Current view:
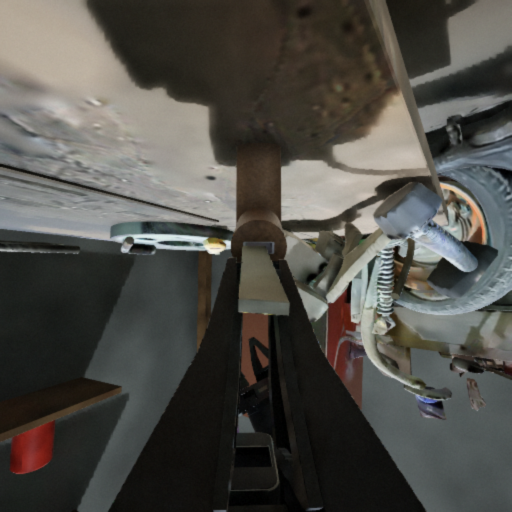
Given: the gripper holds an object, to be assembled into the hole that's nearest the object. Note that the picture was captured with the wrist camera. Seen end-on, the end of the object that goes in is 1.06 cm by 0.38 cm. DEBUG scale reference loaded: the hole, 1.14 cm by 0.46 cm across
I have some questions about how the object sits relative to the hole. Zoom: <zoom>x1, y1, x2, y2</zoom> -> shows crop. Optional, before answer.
<zoom>210, 210, 310, 310</zoom>
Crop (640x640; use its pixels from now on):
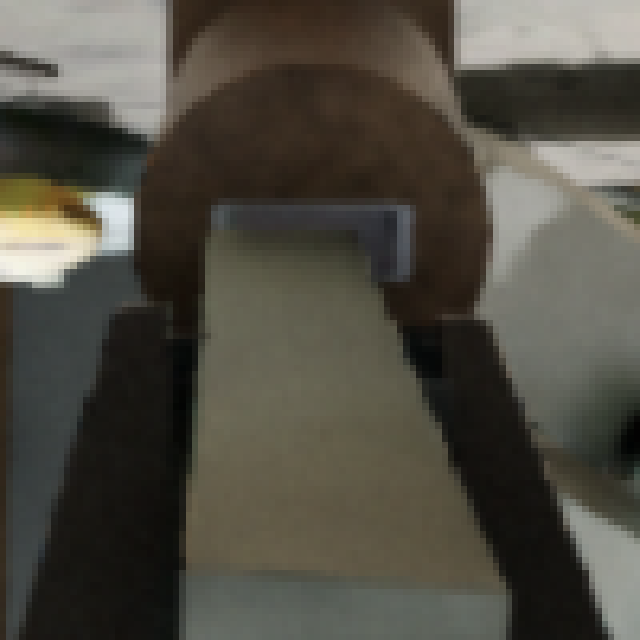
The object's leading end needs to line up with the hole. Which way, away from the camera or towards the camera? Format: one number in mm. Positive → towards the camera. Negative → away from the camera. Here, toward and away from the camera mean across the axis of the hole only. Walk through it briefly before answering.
Leading end at (281, 255), hole at (311, 242)
Gap along the axis ≈ 2.3 mm
Pushed straight in, it lands at (282, 245)
Its miss has a component of 3.9 px away from the camera
Scale that way ≈ 14.54 px/mm
Offset = 3.9 / 14.54 = 0.3 mm
=> 0.3
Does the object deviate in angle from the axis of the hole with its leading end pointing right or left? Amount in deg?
3° left
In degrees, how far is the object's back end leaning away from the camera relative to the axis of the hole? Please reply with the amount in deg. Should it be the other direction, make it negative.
-2
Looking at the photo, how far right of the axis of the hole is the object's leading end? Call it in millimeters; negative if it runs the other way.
-1.9
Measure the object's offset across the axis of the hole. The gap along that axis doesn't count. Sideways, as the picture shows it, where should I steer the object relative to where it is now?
Further right
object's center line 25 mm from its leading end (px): (302, 385)
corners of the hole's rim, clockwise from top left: (224, 208), (399, 209), (397, 275), (225, 274)
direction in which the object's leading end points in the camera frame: [-0.05, -0.29, 0.96]
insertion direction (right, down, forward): [0.01, -0.33, 0.95]
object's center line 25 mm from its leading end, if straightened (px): (273, 403)
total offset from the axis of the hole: 1.9 mm
